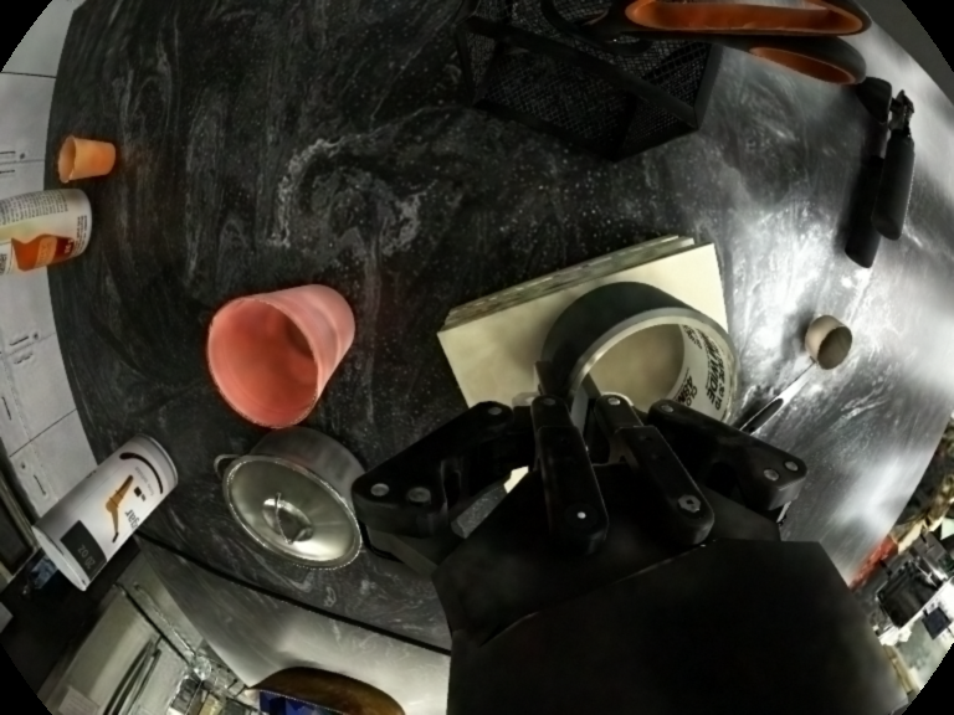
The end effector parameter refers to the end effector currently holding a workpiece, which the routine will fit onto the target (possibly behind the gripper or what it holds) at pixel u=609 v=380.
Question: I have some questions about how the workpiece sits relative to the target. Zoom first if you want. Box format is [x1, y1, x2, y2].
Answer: [330, 50, 860, 580]
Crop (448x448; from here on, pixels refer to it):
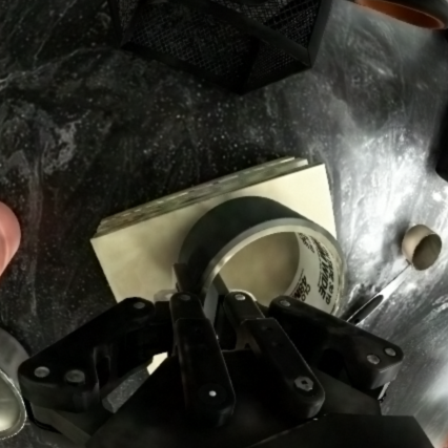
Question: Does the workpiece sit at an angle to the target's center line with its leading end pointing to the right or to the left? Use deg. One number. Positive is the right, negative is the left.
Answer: -1
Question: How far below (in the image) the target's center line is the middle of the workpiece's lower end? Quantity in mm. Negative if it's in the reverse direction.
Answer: -11.9
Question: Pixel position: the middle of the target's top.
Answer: (236, 279)
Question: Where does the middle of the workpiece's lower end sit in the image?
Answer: (246, 264)
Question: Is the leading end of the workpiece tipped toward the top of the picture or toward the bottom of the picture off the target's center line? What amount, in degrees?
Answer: 2° up
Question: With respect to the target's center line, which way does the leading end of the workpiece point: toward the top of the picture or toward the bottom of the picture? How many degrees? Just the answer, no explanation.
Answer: 2° up
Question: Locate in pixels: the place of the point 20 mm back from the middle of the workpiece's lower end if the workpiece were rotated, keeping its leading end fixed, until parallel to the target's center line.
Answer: (256, 277)
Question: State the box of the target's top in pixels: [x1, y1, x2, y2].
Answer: [89, 162, 342, 376]
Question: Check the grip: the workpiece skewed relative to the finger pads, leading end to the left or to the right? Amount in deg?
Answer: 0°
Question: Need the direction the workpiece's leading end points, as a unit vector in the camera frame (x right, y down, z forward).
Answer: [0.03, -0.38, 0.93]
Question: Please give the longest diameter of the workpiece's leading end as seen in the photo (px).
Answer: 137
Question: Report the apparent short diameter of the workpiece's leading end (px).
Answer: 119
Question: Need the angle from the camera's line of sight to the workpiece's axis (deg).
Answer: 30
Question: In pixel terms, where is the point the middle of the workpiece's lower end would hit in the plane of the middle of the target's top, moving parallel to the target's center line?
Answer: (244, 262)
